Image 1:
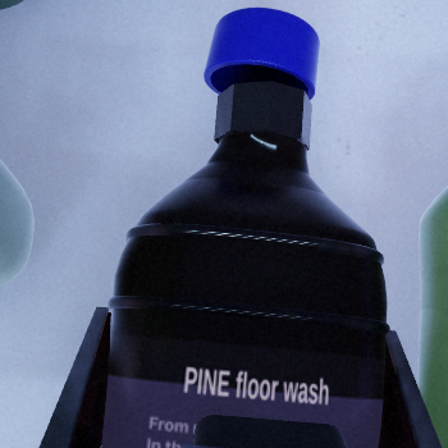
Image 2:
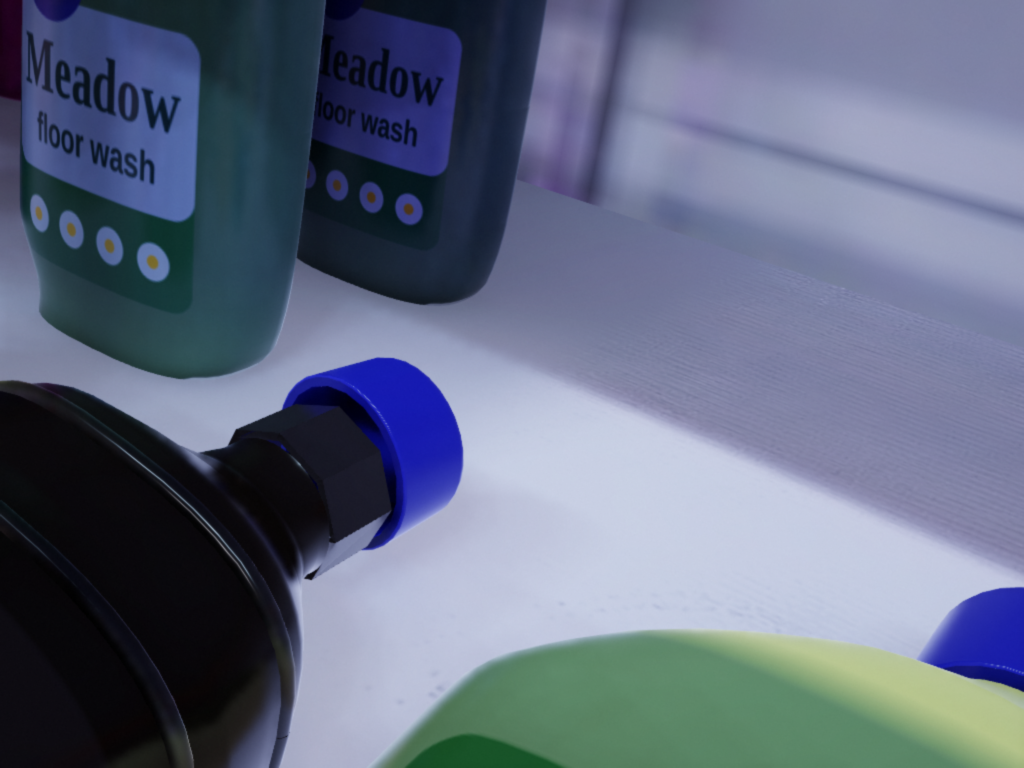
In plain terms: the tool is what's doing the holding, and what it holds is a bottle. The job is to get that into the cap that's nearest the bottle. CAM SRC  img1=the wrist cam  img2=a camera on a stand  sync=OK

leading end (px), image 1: (265, 99)
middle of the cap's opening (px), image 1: (258, 86)
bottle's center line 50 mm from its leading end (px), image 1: (250, 271)
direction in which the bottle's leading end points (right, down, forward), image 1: [0.09, -0.98, 0.17]
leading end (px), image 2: (331, 475)
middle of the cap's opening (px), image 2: (338, 464)
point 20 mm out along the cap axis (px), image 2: (246, 503)
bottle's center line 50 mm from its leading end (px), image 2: (76, 604)
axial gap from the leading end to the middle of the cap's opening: 4 mm
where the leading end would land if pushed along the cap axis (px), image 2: (348, 467)
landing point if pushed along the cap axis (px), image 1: (267, 87)
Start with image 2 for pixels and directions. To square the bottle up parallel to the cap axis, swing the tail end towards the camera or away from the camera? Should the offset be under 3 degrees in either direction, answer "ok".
away
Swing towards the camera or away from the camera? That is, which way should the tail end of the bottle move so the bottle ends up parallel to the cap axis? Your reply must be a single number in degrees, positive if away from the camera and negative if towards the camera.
4
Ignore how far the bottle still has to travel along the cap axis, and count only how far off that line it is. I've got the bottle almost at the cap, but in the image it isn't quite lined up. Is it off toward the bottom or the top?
bottom
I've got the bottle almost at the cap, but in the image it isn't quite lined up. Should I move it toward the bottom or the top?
top
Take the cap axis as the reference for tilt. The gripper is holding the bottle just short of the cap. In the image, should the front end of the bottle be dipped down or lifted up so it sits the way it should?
down
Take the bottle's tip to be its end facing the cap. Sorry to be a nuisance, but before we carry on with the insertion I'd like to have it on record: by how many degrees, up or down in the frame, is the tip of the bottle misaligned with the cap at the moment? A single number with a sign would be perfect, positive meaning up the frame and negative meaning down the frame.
+3°
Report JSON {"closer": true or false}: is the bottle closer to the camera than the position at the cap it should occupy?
{"closer": true}
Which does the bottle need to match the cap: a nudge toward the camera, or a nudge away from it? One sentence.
It needs a nudge away from the camera.
